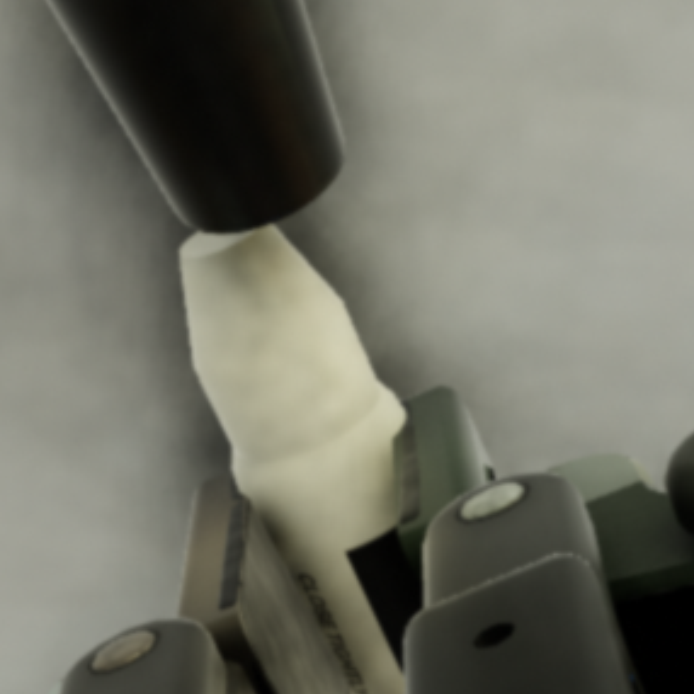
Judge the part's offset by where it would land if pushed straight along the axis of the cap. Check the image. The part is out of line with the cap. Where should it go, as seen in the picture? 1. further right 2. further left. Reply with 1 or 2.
1

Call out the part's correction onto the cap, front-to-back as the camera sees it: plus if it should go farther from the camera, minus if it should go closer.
-4.7 mm

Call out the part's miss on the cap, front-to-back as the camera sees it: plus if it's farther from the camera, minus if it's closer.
+4.7 mm

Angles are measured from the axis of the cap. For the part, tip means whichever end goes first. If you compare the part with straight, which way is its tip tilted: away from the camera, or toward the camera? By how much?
Away from the camera, 13.5 degrees
